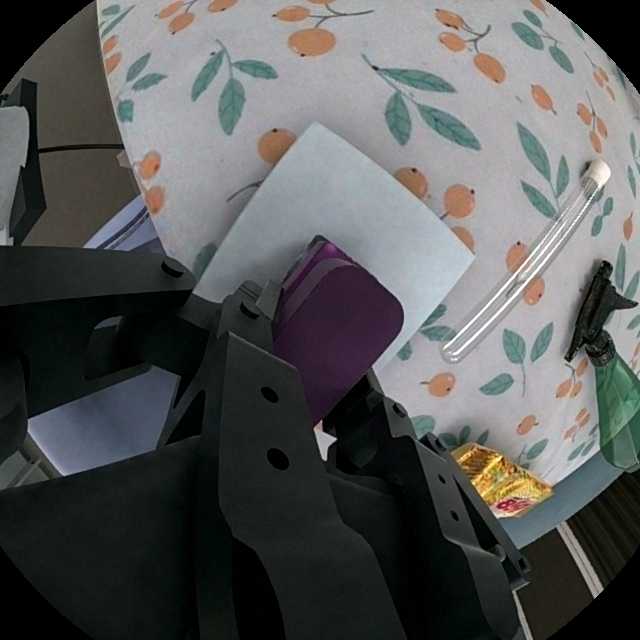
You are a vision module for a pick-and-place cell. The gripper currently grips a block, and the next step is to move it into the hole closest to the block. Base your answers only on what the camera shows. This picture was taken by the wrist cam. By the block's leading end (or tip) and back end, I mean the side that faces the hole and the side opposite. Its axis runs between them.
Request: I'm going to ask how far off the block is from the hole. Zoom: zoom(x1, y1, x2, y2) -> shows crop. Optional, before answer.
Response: zoom(170, 190, 470, 490)
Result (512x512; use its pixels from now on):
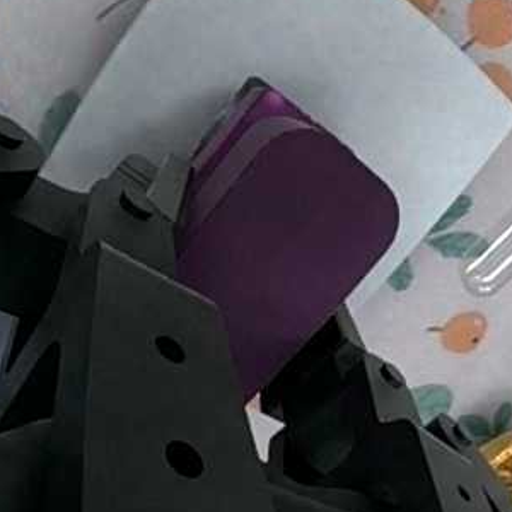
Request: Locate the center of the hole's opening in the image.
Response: [229, 213]
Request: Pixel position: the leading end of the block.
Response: [227, 226]
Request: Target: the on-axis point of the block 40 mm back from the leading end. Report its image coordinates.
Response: [244, 302]
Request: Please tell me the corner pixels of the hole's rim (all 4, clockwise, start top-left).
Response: [252, 72], [359, 155], [212, 330], [113, 265]
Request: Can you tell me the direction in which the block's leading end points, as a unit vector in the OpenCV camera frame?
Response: [-0.13, -0.31, 0.94]
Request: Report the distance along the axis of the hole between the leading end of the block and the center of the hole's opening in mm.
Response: 9 mm
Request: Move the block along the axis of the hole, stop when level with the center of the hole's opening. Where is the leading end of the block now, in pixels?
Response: [229, 214]
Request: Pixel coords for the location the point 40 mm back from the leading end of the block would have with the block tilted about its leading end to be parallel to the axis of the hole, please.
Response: [212, 305]
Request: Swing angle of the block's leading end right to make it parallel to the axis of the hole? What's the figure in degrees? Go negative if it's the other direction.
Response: 7
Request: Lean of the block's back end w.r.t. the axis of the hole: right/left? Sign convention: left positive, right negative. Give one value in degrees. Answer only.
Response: -7
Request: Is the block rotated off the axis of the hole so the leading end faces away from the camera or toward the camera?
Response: Away
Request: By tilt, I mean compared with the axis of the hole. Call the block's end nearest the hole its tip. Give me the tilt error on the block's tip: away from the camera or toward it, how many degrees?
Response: Away from the camera, 2°
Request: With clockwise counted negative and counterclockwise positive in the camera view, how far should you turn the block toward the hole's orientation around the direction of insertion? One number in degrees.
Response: +2°
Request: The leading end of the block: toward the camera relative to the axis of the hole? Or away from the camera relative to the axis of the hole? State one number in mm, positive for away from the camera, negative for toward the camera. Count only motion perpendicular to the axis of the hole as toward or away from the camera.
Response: 1
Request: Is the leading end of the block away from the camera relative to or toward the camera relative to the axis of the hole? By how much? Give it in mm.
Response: Away, 1 mm
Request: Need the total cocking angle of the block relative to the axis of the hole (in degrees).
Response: 8°
